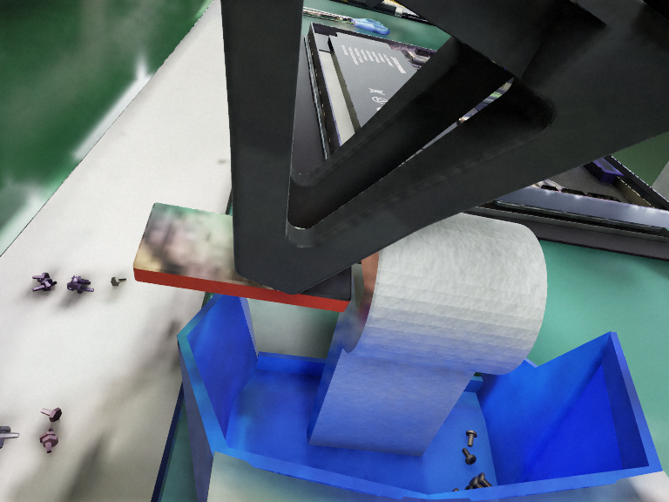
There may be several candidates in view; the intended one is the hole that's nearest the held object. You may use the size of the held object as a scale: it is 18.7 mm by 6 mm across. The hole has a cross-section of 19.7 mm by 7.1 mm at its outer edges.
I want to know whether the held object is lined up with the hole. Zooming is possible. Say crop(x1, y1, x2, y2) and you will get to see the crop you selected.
crop(90, 30, 440, 380)
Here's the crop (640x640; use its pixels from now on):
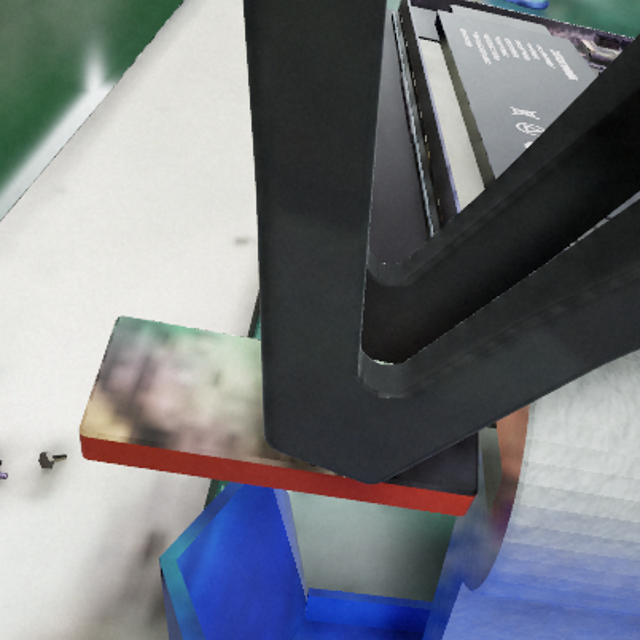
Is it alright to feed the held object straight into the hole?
No. Twist the held object 18° anticlockwise, as seen from its back end. Then slide it straight in.
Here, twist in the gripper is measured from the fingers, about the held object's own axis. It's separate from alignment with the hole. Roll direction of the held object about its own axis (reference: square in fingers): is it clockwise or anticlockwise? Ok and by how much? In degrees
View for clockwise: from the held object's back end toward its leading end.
Clockwise, 16°
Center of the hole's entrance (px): (489, 447)
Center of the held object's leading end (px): (473, 446)
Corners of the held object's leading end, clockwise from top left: (479, 376), (479, 495), (466, 519), (468, 402)
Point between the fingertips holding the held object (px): (326, 410)
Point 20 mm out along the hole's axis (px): (338, 422)
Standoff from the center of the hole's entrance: 2 mm
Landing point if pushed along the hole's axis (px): (489, 448)
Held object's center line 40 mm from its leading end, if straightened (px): (160, 395)
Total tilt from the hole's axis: 2°
